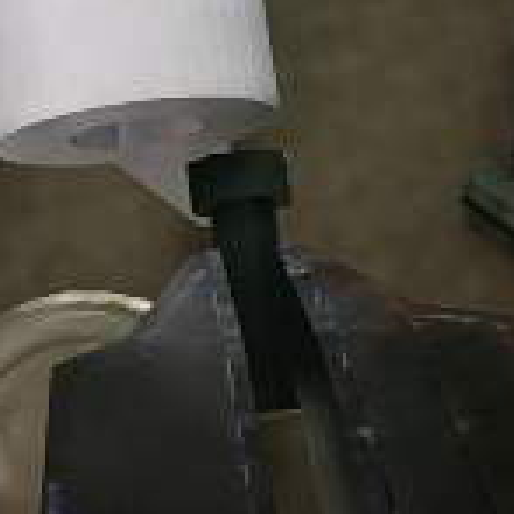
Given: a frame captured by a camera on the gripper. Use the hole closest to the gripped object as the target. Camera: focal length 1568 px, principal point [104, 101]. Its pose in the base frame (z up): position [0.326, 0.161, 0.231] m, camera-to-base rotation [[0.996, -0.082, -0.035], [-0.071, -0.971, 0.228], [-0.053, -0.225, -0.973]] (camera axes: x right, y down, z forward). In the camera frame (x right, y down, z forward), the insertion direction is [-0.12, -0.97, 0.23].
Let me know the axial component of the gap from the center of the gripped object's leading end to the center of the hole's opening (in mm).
3.3

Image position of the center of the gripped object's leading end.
[237, 161]

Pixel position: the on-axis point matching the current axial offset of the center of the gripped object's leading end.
[140, 171]

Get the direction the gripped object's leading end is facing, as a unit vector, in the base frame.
[-0.03, 1.00, -0.03]

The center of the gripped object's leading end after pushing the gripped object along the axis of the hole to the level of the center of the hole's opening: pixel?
[231, 124]

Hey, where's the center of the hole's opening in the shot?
[135, 133]

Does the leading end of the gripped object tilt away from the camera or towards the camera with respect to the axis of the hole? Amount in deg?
2° away

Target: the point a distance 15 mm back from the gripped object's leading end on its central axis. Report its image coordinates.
[258, 335]

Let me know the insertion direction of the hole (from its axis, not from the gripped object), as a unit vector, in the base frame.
[-0.05, 1.00, 0.00]

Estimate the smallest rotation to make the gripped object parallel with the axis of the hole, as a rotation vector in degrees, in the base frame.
[2, 0, 2]

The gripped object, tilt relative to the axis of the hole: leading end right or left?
right

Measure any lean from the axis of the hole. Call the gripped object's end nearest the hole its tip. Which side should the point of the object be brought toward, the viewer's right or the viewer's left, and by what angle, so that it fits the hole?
The viewer's left, 2°

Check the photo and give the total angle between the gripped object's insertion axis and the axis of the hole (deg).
2
